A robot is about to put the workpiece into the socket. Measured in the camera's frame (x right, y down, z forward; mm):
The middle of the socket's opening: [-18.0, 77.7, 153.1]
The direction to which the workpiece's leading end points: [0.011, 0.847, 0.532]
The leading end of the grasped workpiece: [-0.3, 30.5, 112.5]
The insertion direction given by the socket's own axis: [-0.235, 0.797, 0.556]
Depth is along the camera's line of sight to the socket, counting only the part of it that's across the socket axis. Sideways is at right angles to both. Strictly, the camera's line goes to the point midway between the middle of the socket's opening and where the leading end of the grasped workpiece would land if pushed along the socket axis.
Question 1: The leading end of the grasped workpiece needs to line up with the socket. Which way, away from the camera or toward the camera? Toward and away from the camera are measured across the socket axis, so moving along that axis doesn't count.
away

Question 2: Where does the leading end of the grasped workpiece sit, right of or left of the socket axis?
right

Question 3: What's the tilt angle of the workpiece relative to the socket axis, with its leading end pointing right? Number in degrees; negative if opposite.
15
